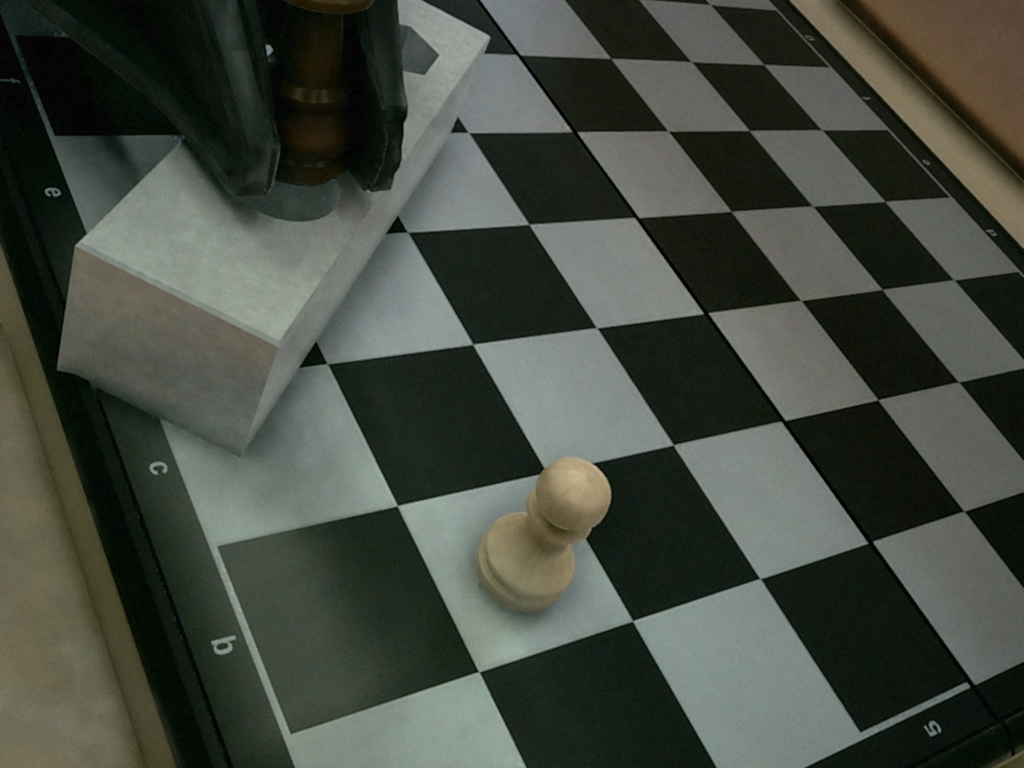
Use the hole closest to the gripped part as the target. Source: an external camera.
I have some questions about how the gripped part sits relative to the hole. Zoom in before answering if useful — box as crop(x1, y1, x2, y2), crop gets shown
crop(120, 0, 420, 300)
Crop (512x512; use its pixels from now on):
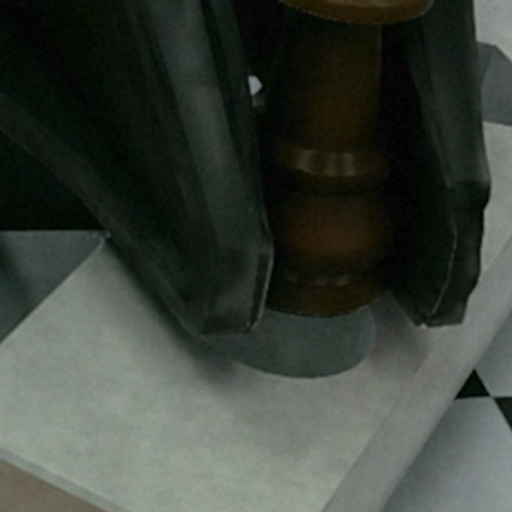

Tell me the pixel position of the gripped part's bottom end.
(299,269)

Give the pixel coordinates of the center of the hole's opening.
(277,309)

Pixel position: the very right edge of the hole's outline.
(374,341)

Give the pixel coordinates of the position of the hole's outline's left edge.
(177,275)

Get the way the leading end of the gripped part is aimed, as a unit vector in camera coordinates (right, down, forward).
[-0.24, 0.73, 0.64]

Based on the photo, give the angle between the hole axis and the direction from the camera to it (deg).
52°

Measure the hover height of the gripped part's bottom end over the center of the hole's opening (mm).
5.5 mm

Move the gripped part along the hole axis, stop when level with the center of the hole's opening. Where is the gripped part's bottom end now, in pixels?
(286,312)

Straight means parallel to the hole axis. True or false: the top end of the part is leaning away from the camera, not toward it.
True

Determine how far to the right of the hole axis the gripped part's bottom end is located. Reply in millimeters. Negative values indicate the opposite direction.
0.9

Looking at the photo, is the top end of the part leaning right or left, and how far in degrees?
Left, 8°

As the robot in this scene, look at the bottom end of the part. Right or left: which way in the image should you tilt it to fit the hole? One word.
left

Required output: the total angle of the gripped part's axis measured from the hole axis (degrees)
9°
